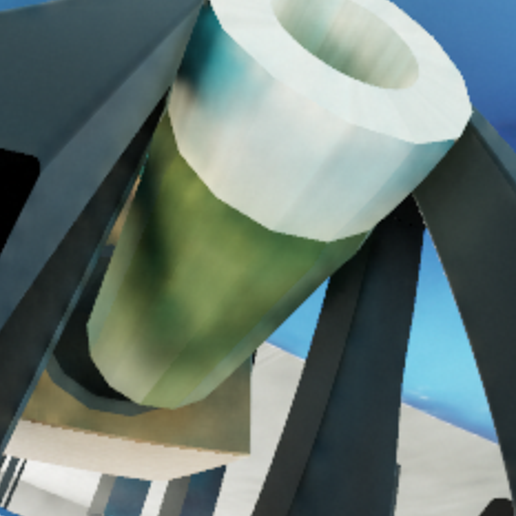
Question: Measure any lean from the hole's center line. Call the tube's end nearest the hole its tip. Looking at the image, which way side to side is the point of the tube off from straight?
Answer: Right
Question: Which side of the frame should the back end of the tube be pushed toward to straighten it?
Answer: Right
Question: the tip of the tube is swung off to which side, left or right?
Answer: right
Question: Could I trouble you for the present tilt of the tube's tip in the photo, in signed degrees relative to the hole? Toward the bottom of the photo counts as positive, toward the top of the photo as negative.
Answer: +3°
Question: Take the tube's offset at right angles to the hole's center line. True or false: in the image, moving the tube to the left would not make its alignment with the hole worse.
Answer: True
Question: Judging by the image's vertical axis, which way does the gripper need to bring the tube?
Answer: Up
